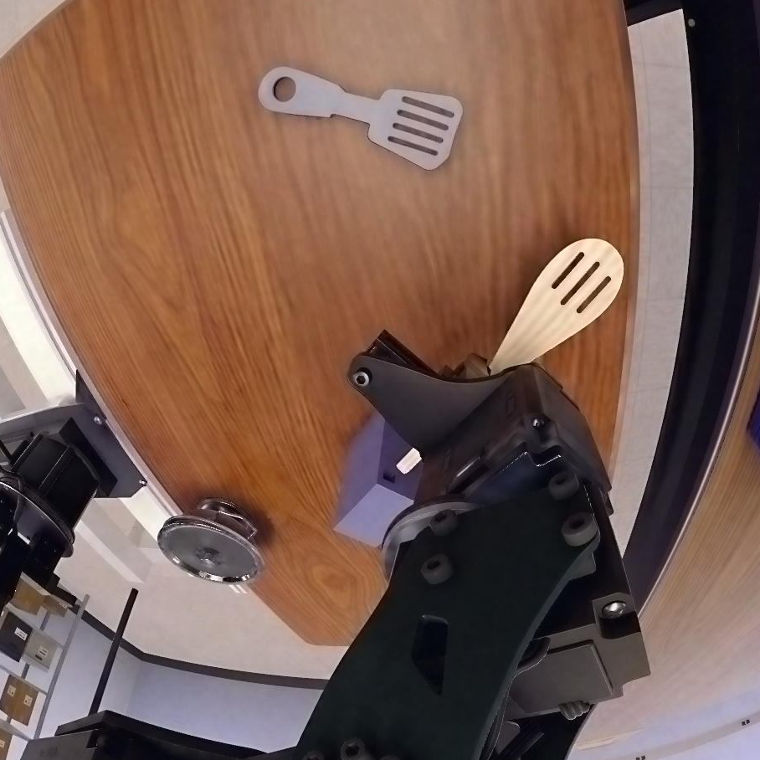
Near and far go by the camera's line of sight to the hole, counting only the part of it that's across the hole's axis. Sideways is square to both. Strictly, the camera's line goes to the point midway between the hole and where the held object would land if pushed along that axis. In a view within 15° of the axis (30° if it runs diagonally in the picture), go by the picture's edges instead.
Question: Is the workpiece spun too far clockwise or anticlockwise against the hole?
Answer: clockwise
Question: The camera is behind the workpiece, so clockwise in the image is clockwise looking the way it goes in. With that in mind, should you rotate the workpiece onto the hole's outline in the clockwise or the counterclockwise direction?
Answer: Rotate it in the counterclockwise direction.
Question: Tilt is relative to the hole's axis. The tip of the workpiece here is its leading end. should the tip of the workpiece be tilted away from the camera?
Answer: yes
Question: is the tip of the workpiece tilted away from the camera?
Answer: no
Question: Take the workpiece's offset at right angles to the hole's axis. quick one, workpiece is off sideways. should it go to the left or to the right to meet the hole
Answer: to the left
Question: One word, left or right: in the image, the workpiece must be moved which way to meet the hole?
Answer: left
